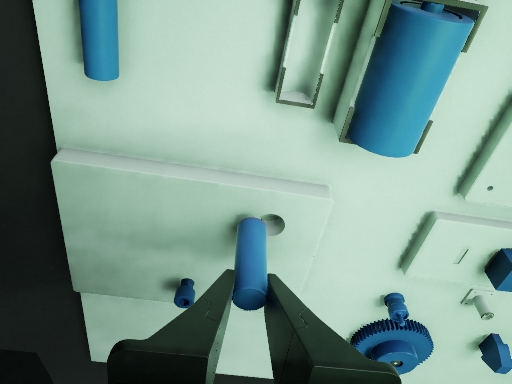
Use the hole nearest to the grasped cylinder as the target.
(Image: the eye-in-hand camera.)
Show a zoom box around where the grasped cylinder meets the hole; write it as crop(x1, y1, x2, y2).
crop(210, 180, 350, 320)
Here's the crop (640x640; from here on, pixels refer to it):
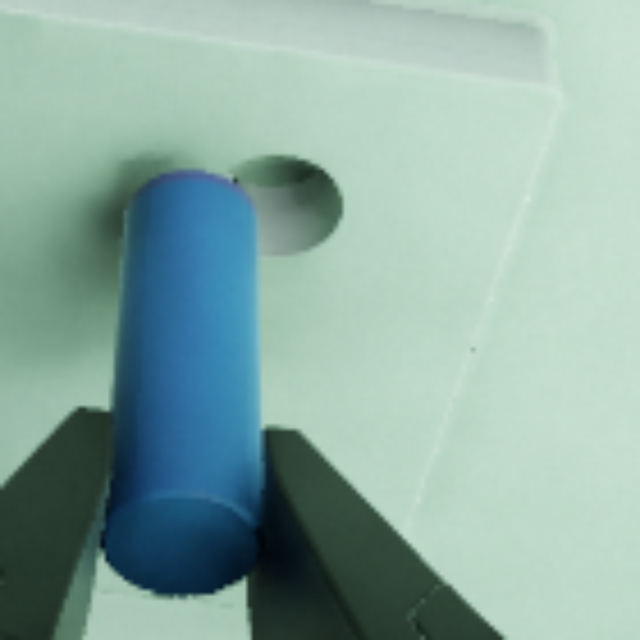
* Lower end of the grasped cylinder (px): [191, 218]
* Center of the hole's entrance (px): [275, 208]
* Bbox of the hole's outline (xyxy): [207, 156, 342, 257]
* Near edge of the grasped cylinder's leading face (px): [190, 166]
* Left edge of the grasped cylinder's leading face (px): [124, 218]
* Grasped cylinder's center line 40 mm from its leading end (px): [184, 475]
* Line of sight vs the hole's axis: 42 degrees
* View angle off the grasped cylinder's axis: 41 degrees
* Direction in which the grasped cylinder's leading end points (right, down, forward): [0.01, -0.58, 0.82]
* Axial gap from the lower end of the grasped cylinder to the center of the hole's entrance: 7.4 mm
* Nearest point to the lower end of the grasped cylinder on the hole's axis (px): [276, 248]
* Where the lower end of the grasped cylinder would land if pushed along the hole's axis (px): [192, 178]
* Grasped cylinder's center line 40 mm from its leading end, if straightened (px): [182, 481]
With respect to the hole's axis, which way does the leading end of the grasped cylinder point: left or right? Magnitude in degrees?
0 degrees
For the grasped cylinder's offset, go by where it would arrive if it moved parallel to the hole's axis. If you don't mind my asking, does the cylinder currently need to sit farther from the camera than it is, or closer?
farther
